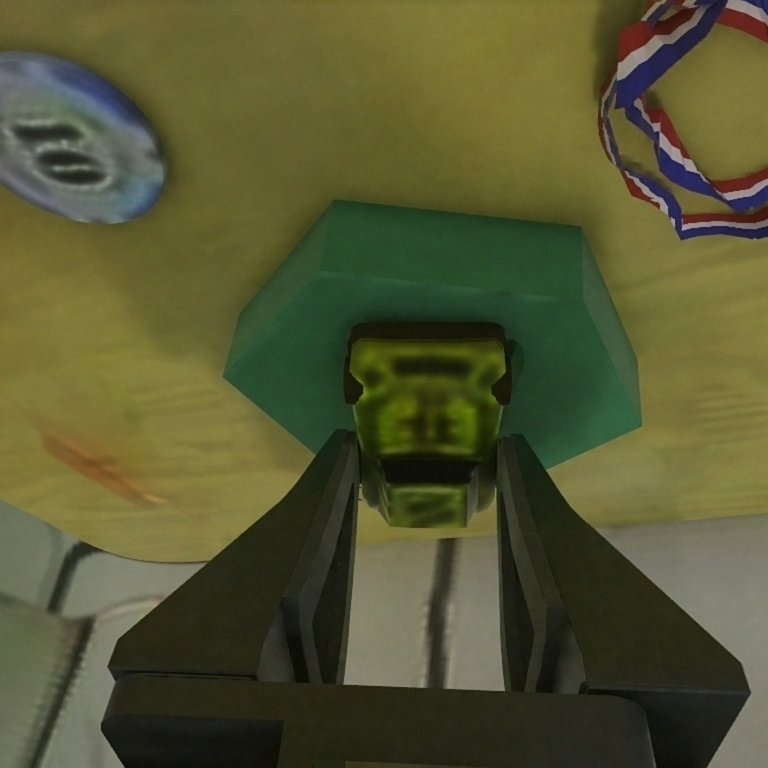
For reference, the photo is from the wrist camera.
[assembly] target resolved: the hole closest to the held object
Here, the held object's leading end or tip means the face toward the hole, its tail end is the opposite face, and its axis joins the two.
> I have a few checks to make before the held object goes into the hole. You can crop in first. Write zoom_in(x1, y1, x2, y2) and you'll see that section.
zoom_in(290, 200, 650, 560)
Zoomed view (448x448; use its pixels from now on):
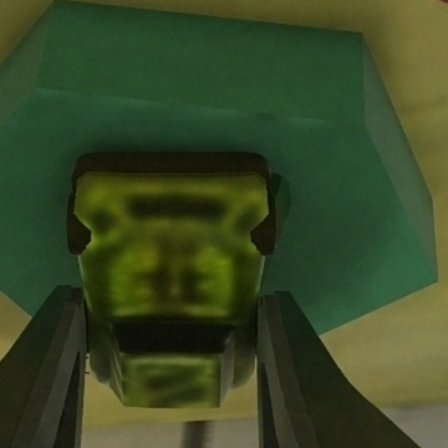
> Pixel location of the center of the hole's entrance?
(174, 253)
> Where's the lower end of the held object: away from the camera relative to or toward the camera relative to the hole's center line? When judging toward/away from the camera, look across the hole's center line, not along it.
toward
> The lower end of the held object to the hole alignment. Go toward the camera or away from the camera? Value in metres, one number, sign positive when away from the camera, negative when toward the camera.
0.0063
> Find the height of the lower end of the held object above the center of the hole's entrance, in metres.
0.0045
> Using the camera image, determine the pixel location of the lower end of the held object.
(171, 256)
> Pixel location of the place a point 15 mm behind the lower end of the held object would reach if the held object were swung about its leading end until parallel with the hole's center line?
(164, 329)
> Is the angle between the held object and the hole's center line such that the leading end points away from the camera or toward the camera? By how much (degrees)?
8.0° away
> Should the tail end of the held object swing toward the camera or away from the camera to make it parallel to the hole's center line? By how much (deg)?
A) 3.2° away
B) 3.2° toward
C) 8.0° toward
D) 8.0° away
D
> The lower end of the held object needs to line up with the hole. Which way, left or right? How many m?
0.0005 m right
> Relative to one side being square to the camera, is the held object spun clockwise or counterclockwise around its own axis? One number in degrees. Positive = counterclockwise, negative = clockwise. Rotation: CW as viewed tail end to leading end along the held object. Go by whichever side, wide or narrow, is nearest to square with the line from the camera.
0.8
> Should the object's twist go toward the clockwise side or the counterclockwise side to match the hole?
clockwise
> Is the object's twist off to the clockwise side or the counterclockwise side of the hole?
counterclockwise
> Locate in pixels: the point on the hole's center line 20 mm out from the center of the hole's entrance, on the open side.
(165, 347)
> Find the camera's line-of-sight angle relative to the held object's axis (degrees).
51.7
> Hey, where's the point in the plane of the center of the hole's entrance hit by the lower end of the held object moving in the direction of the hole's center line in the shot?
(173, 236)
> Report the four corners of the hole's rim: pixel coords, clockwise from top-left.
(80, 150), (300, 175), (246, 331), (79, 311)
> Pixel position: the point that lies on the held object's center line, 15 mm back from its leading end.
(171, 324)
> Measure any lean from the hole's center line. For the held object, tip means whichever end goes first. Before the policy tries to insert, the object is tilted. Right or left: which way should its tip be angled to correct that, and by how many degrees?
Right, 3.9 degrees
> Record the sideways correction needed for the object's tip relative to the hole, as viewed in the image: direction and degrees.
Right, 3.9°
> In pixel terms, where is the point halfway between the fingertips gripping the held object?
(171, 310)
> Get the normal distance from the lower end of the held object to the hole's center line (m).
0.0063
